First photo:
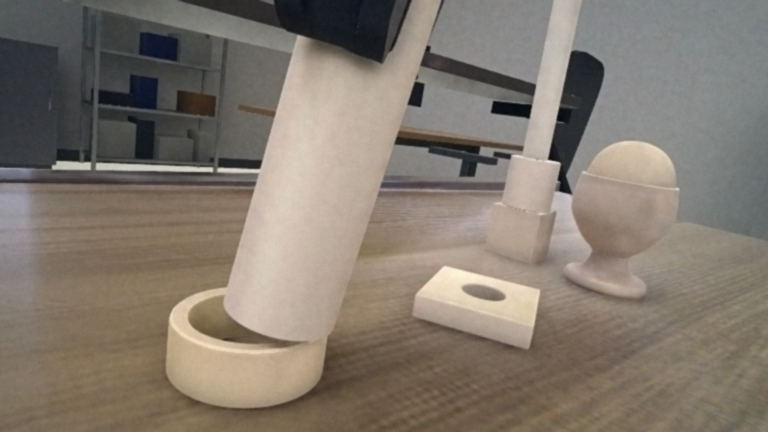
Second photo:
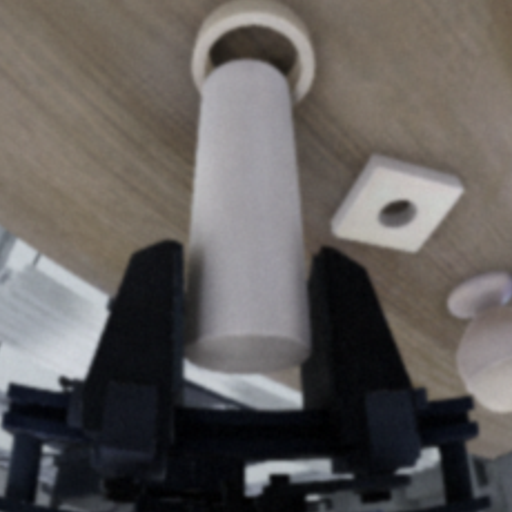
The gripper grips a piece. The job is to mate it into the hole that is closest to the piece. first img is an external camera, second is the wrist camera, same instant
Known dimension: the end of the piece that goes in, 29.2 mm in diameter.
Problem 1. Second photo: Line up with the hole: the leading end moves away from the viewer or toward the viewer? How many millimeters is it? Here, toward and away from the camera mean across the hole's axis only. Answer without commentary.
Toward, 7.7 mm
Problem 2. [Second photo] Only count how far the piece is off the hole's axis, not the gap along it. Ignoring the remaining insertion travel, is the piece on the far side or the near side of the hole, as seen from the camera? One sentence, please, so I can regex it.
It is on the far side.
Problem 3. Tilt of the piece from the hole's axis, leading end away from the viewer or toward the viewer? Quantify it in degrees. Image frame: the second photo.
Toward, 9.4 degrees
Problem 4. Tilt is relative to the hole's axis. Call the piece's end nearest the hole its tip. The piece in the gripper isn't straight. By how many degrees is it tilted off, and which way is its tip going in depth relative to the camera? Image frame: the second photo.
9.4°, tip toward the camera
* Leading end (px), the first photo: (279, 312)
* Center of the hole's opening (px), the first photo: (252, 313)
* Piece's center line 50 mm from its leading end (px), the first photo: (335, 128)
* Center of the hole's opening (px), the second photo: (253, 70)
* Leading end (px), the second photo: (245, 93)
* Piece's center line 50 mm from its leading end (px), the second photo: (247, 216)
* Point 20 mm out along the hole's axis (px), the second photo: (253, 102)
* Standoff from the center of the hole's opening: 2.5 mm
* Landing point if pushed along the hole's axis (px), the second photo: (245, 89)
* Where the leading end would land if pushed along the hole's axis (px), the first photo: (278, 321)
